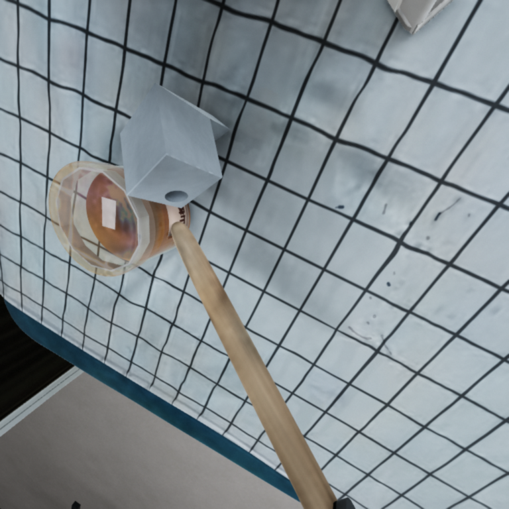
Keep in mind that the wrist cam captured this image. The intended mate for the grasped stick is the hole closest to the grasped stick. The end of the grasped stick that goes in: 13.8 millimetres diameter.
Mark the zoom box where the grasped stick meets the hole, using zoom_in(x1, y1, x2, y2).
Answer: zoom_in(120, 160, 280, 320)
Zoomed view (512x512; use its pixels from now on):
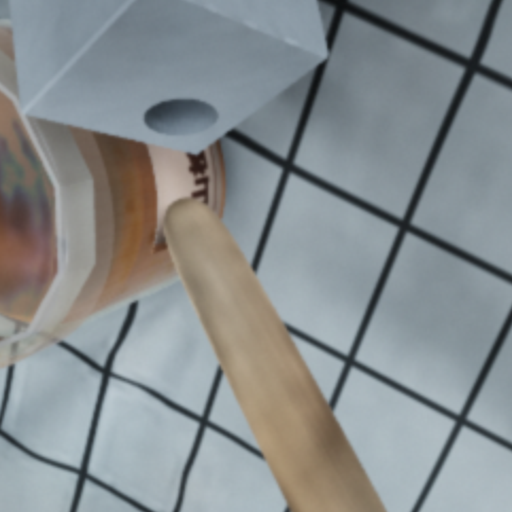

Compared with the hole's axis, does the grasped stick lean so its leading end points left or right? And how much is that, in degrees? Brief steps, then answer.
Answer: Leading end at (181, 206)
50 mm back along its center line: (292, 421)
If it were straight, that would be at (219, 451)
The difference has a component of 75.9 px right
At about 5.56 px/mm, that's 75.9 / 5.56 = 13.7 mm
Its rear end leans asin(13.7 / 50) = 16° that way, so its leading end points left
Answer: 16° left

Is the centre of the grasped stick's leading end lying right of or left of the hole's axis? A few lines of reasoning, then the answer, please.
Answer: Leading end at (181, 206), hole at (181, 117)
Gap along the axis ≈ 18.7 mm
Pushed straight in, it lands at (168, 124)
Its miss has a component of 14.0 px left
Scale that way ≈ 5.07 px/mm
Offset = 14.0 / 5.07 = 2.8 mm
Answer: left

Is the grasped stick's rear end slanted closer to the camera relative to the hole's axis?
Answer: yes

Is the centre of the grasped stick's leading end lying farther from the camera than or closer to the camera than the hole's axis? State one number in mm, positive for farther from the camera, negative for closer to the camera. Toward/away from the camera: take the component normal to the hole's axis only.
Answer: 2.2

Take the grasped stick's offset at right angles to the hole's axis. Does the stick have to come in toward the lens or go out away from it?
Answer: in
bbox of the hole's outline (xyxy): [143, 98, 218, 135]
